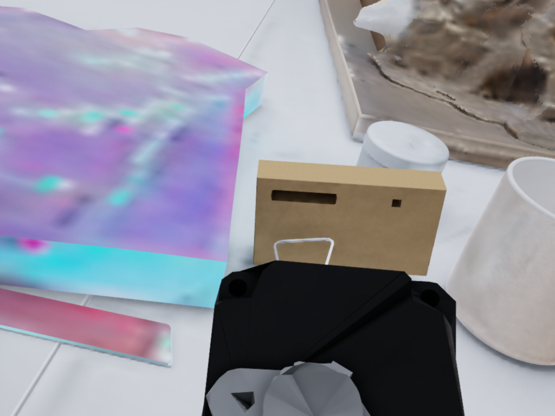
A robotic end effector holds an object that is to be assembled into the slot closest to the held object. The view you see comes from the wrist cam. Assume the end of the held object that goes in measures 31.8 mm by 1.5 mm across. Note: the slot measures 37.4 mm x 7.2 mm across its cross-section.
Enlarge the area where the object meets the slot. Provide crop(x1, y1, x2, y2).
crop(240, 150, 370, 280)
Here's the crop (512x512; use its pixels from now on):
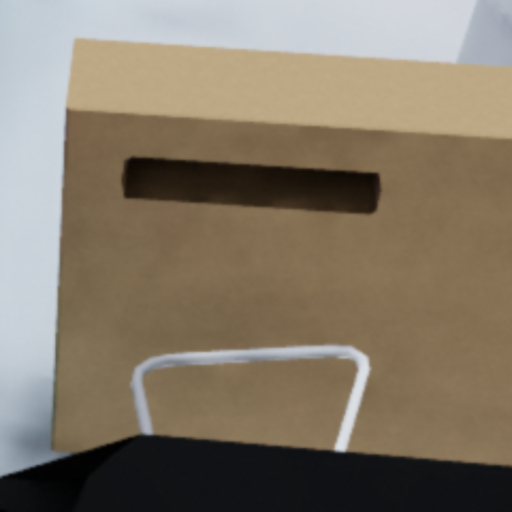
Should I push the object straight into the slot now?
Not yet. Tilt the object's back end 2 degrees to the far side, pivoting on its leading end. Twist it 9 degrees clockwise, as seen from its back end. Shift the object 5.7 mm to the near side. Then slide it straight in.
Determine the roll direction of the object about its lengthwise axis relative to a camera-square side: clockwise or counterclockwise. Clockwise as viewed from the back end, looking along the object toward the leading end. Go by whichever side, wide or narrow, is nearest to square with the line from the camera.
counterclockwise
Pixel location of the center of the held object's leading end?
[250, 352]
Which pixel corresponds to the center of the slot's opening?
[251, 185]
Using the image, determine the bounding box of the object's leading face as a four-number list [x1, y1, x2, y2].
[148, 341, 354, 362]
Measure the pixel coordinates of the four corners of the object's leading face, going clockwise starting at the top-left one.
[148, 353], [353, 341], [354, 350], [149, 362]
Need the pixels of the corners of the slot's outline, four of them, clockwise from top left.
[122, 156], [383, 173], [377, 215], [120, 198]
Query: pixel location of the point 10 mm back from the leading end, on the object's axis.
[249, 394]
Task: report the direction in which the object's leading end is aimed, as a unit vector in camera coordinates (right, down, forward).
[0.06, -0.51, 0.86]
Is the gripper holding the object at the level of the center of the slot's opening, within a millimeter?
no
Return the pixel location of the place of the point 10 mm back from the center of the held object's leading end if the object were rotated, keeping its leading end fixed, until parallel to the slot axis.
[250, 396]
